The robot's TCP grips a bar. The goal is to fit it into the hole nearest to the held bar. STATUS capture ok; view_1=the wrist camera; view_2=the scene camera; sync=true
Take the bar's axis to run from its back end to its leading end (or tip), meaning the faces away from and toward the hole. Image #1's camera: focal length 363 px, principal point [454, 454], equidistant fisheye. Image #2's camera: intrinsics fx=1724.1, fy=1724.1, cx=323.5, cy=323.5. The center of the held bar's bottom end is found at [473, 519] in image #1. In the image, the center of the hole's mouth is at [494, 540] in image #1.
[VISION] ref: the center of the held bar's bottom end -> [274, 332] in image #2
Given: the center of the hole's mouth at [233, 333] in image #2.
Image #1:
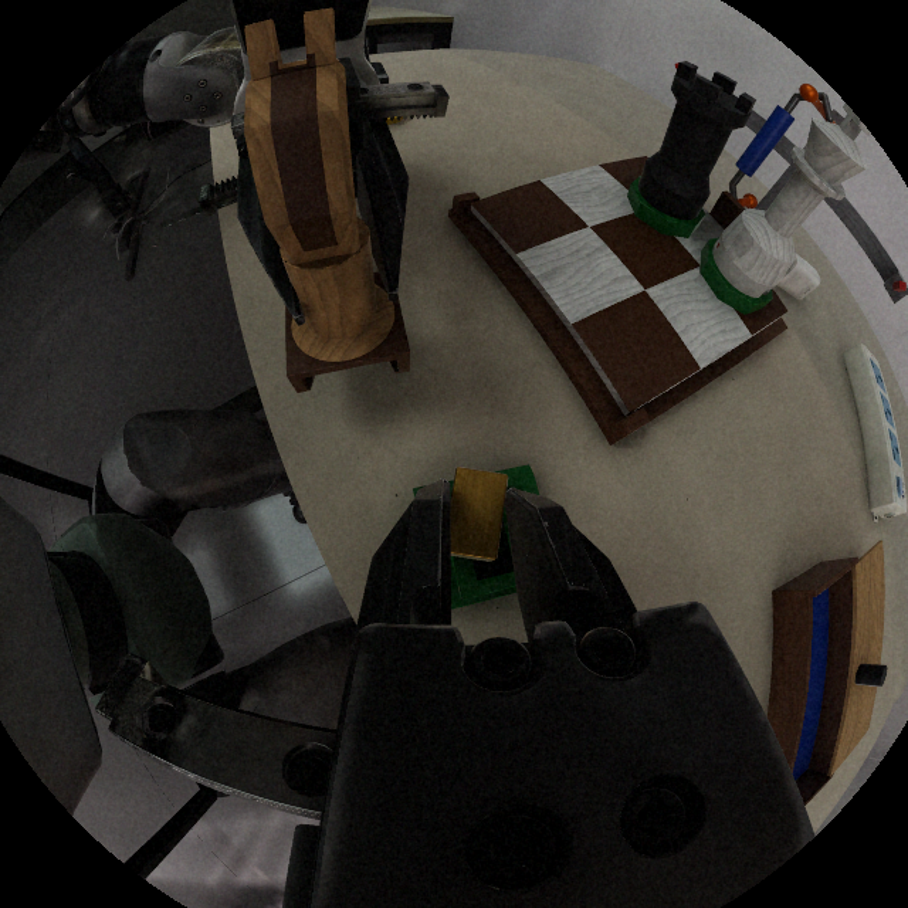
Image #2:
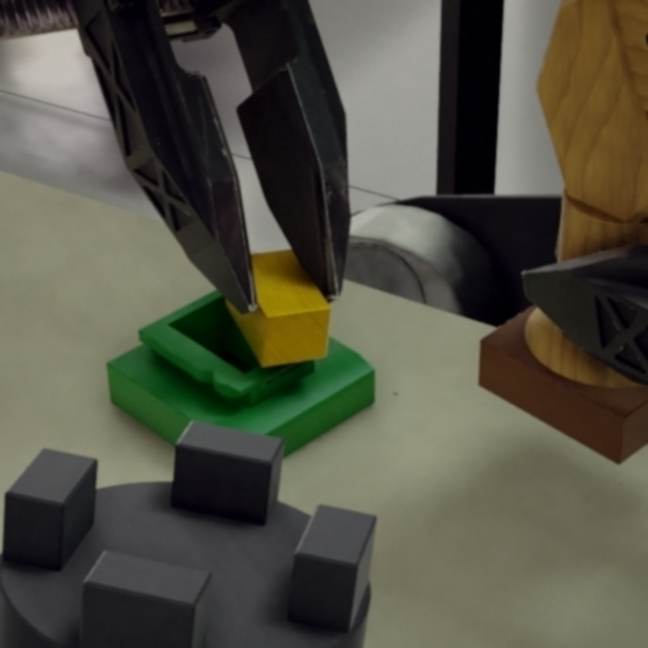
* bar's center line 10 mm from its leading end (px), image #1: [475, 514]
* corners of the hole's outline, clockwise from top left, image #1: [459, 505], [509, 494], [528, 573], [478, 586]
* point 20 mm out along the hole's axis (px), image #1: [509, 536]
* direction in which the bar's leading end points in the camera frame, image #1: [-0.01, 0.32, 0.95]
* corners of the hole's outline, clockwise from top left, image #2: [166, 324], [223, 294], [301, 342], [244, 374]
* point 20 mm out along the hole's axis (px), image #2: [229, 261]
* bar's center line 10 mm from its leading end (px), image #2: [278, 296]
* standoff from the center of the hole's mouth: 1.7 mm
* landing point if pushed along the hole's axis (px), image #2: [275, 338]
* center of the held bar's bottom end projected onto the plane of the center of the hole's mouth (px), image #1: [472, 519]
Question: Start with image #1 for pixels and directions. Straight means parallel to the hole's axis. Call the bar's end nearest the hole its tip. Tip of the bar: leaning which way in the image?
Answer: Right
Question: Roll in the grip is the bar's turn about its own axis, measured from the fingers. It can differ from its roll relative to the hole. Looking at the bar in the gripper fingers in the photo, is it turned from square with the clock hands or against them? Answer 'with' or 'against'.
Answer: with
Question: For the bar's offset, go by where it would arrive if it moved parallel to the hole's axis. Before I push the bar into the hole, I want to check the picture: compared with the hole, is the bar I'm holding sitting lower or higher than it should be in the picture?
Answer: higher
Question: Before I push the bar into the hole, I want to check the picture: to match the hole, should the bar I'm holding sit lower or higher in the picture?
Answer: lower
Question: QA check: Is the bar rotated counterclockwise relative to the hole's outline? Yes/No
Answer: No
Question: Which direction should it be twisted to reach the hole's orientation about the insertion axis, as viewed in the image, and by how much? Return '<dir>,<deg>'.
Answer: counterclockwise,22
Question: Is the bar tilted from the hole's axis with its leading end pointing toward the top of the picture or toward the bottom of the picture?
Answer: down
